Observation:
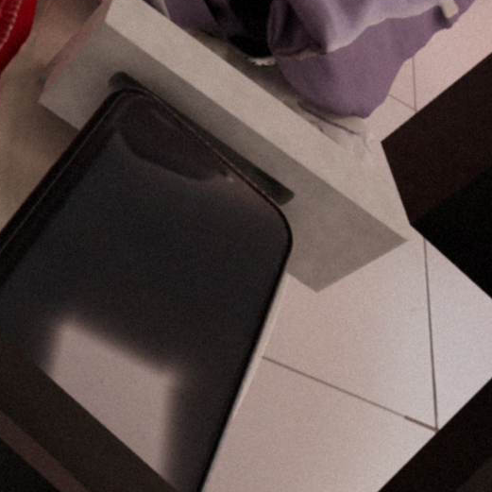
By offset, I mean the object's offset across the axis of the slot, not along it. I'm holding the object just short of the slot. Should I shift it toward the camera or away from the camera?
I should shift it away from the camera.
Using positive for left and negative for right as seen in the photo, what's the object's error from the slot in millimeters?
-3.7 mm
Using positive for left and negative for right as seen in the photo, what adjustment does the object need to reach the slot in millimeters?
+3.7 mm
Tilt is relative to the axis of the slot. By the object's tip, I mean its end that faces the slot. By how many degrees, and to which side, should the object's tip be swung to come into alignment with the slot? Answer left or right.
13.1 degrees, left
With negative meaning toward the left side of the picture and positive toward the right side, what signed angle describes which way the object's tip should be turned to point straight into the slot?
-13.1°
